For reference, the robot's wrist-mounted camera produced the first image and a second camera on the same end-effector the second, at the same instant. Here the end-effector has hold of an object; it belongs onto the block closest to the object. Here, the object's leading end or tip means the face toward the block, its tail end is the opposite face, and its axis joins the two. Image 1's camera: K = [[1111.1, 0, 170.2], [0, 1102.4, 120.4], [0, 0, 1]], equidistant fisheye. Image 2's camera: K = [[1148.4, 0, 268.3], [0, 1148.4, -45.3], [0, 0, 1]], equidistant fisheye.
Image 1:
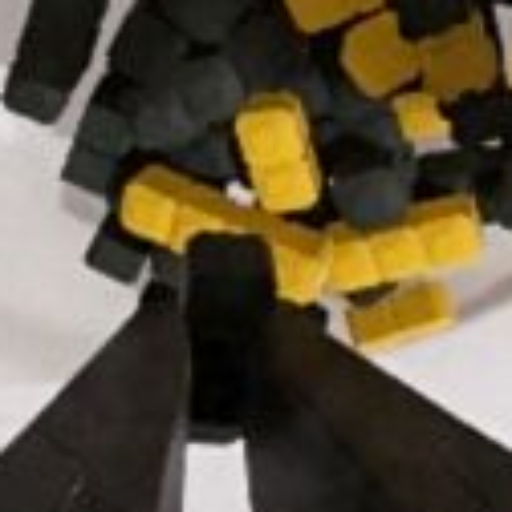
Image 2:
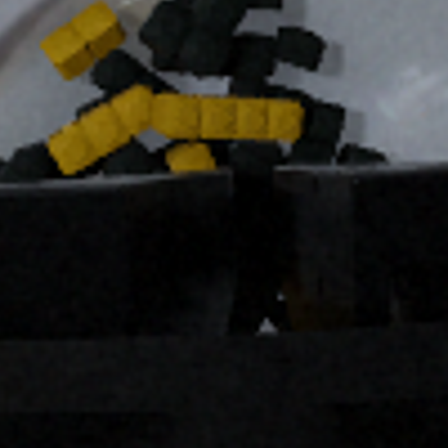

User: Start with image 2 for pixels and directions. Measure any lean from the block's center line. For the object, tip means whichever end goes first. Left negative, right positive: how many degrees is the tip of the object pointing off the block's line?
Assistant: 14.9°
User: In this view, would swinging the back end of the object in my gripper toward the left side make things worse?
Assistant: Yes
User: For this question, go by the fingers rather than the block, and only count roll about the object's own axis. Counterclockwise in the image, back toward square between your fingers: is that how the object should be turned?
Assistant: Yes
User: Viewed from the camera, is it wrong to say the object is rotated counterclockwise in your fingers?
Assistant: Yes
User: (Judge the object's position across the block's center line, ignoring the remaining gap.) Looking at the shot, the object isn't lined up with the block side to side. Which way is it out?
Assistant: Right
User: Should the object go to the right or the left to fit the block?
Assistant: It should go to the left.
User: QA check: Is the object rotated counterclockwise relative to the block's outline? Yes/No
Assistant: No
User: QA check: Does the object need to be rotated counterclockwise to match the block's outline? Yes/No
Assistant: Yes
